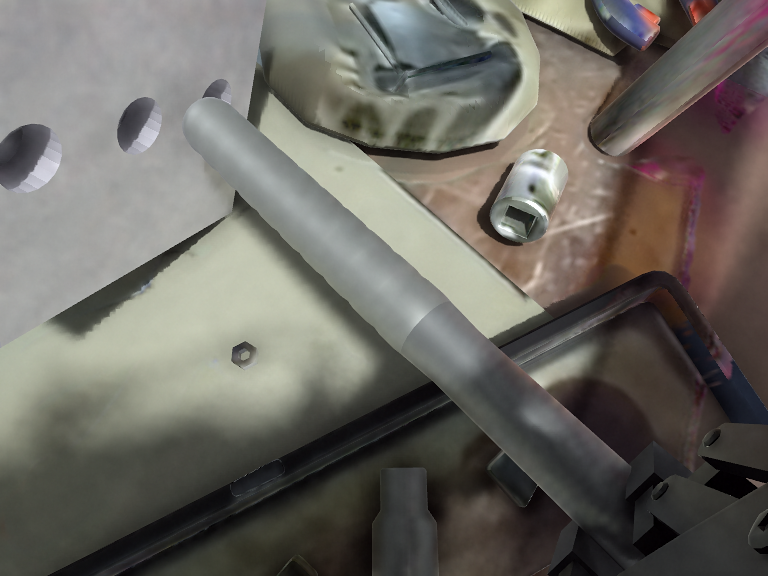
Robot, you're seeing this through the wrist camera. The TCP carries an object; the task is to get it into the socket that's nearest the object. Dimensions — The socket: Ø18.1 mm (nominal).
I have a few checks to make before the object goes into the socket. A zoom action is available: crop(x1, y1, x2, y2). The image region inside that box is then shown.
crop(0, 0, 400, 400)
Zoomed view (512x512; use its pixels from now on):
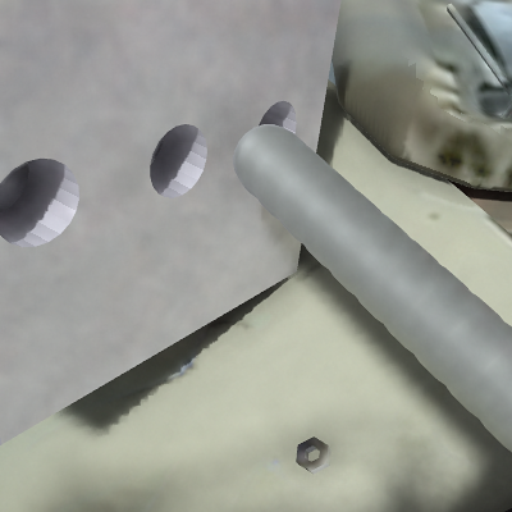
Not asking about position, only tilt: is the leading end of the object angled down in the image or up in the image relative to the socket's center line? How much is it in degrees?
Up, 13°
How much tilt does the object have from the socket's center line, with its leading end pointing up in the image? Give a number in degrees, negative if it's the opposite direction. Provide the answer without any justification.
13
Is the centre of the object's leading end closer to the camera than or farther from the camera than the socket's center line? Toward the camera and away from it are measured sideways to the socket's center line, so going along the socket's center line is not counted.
Farther
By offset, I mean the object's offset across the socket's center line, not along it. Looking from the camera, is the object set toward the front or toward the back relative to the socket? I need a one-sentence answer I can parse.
It is set toward the back.
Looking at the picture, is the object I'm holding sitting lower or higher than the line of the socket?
higher
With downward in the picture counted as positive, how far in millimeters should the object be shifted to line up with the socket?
+11 mm
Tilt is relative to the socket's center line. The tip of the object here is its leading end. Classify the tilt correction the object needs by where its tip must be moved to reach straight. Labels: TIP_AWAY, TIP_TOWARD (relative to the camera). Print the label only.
TIP_TOWARD
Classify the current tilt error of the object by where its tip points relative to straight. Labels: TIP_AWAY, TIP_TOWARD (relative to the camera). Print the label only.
TIP_AWAY
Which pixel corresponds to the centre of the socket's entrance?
[179, 161]
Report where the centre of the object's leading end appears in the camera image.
[261, 152]
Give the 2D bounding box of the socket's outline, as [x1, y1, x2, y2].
[149, 124, 207, 197]
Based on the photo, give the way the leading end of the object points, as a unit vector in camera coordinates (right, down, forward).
[-0.67, -0.63, 0.39]
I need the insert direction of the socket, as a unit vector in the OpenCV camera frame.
[-0.88, -0.46, 0.13]
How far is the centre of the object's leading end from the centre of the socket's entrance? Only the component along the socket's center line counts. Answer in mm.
16 mm
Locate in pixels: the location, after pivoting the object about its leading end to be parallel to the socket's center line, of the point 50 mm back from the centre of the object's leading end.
[443, 244]
